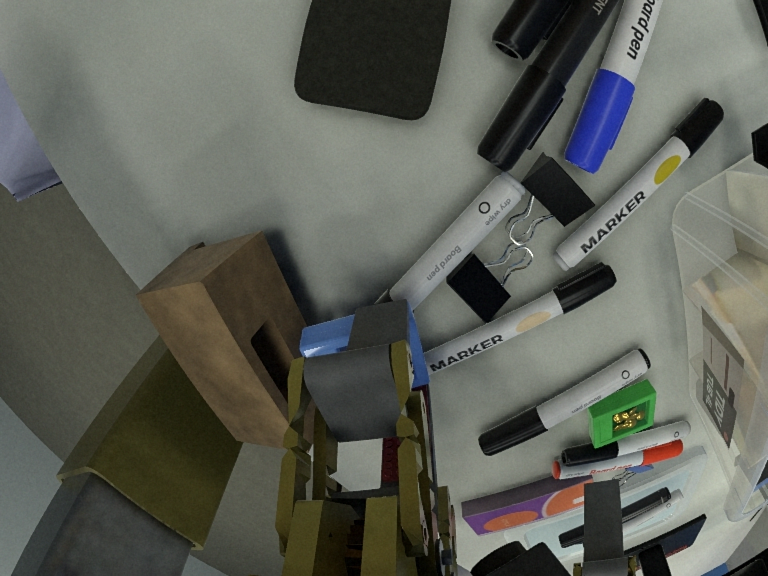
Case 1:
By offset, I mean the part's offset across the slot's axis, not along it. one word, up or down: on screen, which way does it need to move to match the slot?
up
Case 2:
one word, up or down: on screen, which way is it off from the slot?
down
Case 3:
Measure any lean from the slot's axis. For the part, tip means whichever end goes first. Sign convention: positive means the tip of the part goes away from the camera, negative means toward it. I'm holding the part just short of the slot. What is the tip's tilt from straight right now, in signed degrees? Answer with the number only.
-19
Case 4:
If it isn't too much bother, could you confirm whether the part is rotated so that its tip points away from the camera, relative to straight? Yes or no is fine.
No
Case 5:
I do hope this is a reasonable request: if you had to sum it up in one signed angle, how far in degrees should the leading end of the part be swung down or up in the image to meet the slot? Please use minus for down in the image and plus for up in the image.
+13°
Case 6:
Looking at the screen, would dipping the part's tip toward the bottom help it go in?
No
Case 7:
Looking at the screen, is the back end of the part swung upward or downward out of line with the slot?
upward
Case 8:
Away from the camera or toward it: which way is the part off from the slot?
away
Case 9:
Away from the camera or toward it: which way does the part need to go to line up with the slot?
toward
